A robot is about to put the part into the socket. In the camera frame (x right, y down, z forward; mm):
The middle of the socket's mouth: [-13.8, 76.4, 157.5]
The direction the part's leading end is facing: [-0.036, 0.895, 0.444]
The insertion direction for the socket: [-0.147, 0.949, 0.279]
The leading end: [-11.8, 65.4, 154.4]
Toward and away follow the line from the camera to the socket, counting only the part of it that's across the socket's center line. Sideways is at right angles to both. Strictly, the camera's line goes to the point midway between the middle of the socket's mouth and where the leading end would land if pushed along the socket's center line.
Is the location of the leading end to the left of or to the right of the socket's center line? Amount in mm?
right, 0.2 mm

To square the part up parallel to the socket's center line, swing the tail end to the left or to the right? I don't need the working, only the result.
right

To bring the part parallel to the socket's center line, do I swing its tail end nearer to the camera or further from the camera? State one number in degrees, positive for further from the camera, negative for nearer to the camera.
10
